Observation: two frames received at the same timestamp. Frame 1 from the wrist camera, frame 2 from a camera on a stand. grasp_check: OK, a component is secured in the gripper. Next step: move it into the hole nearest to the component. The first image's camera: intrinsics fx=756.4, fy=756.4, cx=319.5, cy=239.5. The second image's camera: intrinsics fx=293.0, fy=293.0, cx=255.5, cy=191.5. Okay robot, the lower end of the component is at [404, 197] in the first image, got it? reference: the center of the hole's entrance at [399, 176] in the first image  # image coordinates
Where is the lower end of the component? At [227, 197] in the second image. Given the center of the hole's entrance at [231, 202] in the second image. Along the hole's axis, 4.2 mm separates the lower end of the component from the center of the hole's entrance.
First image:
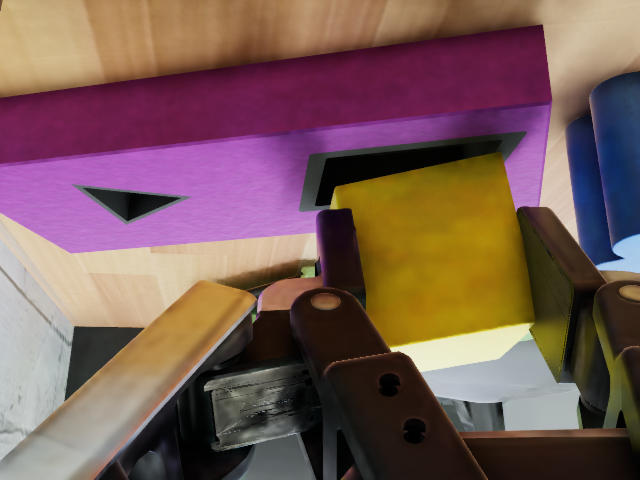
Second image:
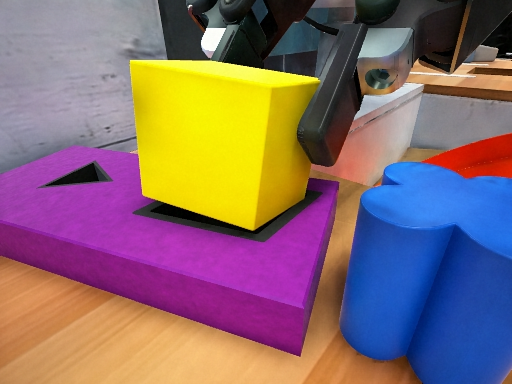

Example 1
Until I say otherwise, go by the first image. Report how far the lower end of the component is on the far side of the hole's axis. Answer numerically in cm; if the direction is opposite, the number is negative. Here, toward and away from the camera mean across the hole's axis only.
0.36
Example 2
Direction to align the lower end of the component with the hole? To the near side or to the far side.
near side
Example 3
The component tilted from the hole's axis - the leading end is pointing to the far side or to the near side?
far side
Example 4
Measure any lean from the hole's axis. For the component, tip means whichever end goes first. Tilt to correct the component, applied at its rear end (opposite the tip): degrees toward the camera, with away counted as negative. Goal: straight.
-4°
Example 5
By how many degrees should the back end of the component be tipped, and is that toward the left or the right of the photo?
7°, toward the left.
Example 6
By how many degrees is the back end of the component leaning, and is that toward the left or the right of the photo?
7°, toward the right.
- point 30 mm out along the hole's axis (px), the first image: [405, 294]
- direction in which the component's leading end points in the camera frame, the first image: [-0.12, -0.91, 0.40]
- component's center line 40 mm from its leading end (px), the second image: [236, 72]
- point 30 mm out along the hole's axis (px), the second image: [224, 119]
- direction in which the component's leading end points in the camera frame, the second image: [-0.11, 0.87, 0.48]
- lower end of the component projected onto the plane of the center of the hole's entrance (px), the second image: [228, 207]
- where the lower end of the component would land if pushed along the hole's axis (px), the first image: [403, 182]
